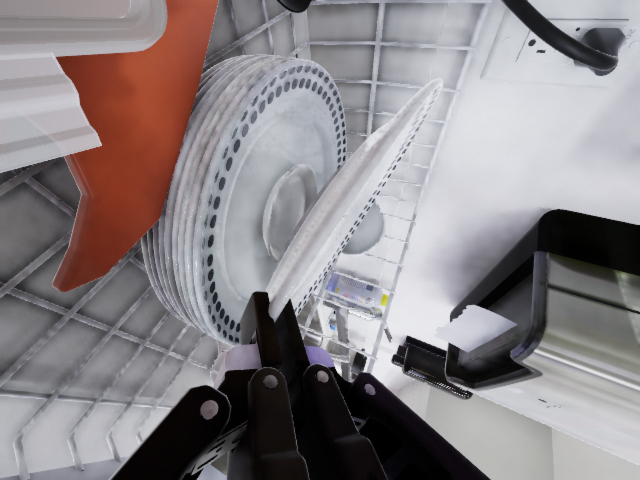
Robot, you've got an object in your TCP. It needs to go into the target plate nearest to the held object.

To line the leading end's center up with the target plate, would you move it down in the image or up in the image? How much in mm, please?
0.6 mm down
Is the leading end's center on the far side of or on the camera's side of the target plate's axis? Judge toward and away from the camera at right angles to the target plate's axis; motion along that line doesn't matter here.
camera's side
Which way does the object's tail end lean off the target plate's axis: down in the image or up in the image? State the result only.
down
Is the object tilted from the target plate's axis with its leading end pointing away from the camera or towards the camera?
towards
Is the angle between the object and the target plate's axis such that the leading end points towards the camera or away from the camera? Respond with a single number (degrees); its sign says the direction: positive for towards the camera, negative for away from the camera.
8.9
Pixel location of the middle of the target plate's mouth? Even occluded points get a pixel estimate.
[300, 218]
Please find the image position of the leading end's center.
[319, 223]
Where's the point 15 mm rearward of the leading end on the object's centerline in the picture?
[333, 232]
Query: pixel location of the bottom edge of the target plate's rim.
[267, 335]
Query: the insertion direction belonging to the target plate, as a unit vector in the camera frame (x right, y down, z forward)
[-0.91, -0.29, 0.30]
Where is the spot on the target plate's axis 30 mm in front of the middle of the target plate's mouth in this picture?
[327, 226]
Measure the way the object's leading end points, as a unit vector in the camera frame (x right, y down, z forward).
[-0.82, -0.55, 0.12]
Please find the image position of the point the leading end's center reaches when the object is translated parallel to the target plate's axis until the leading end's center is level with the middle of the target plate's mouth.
[292, 215]
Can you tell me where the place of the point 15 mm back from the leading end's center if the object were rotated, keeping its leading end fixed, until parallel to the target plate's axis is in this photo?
[334, 227]
